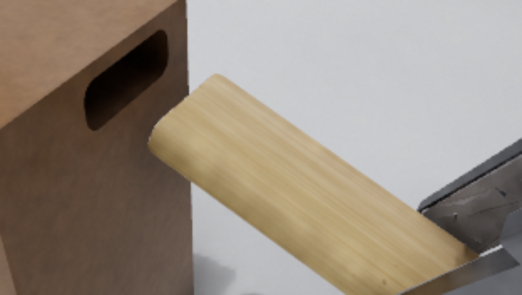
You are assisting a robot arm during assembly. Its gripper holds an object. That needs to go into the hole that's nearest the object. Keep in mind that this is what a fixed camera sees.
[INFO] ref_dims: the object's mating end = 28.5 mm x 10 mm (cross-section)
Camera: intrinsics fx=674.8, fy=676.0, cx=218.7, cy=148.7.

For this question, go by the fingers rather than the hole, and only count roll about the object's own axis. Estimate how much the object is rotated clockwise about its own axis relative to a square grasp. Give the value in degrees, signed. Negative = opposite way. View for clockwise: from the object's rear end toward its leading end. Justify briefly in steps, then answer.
Across its leading end, its midline runs from [175, 121] to [188, 92]
Square in the fingers, that would run from [176, 121] to [188, 93]
So it's rolled about 2° clockwise
Final answer: 2
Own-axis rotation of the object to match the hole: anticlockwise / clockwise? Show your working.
Across its leading end, its midline runs from [175, 121] to [188, 92]
Matched to the hole, that would run from [176, 121] to [188, 93]
So it's rolled about 2° clockwise
Final answer: anticlockwise
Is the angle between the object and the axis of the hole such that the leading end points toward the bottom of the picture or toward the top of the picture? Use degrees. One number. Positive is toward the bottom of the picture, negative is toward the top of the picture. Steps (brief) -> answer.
Leading end at [181, 107]
50 mm back along its center line: [364, 238]
If it were straight, that would be at [395, 177]
The difference has a component of 70.5 px toward the bottom of the picture
At about 4.78 px/mm, that's 70.5 / 4.78 = 14.7 mm
Its rear end leans asin(14.7 / 50) = 17° that way, so its leading end points toward the top of the picture
Final answer: -17
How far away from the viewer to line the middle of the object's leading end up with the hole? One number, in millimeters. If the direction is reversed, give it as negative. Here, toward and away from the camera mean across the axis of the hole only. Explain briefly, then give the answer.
Leading end at [181, 107], hole at [129, 78]
Gap along the axis ≈ 7.4 mm
Pushed straight in, it lands at [154, 98]
Its miss has a component of 30.0 px away from the viewer
Scale that way ≈ 2.26 px/mm
Offset = 30.0 / 2.26 = 13.3 mm
Final answer: -13.3
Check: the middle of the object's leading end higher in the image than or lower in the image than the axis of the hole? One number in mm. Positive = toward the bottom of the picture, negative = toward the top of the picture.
2.6
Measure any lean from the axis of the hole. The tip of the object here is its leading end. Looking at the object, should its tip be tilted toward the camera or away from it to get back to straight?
away
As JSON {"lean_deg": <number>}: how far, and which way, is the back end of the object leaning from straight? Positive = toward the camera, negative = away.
{"lean_deg": -13}
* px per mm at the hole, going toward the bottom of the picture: 4.7
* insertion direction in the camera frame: [-0.87, -0.30, 0.38]
